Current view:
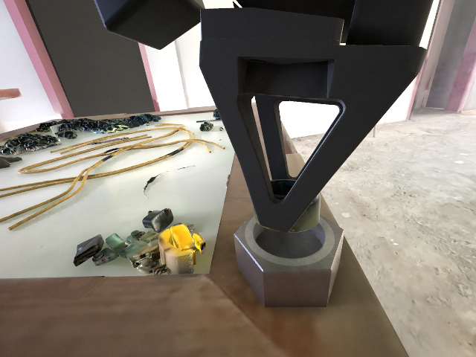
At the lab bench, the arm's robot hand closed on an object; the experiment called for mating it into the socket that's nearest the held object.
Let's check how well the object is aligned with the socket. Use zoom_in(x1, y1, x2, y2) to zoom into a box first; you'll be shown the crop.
zoom_in(220, 130, 380, 290)
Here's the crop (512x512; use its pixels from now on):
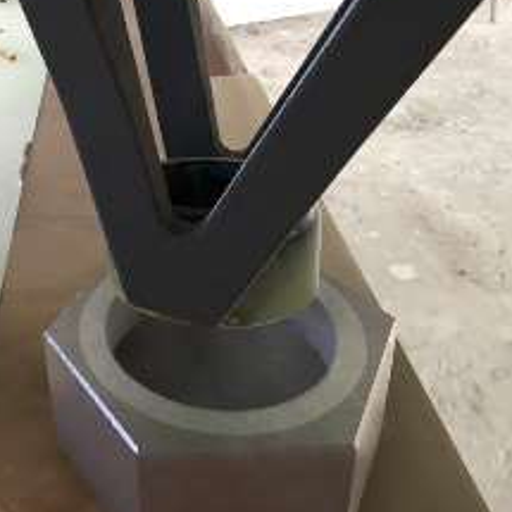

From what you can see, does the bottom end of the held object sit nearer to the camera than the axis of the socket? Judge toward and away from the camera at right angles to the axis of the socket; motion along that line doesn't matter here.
No

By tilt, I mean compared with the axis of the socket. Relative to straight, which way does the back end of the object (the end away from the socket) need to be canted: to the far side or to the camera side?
Camera side

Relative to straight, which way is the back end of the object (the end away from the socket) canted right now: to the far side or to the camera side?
Far side
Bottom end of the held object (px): (209, 280)
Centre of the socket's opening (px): (217, 324)
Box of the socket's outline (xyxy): [104, 259, 337, 410]
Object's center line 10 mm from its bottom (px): (210, 226)
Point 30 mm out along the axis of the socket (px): (219, 166)
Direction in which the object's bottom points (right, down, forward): [0.05, 0.96, 0.27]
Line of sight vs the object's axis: 64.5 degrees
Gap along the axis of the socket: 4 mm
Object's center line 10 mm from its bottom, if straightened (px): (210, 231)
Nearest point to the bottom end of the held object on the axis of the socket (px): (217, 304)
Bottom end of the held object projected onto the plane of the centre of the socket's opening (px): (209, 300)
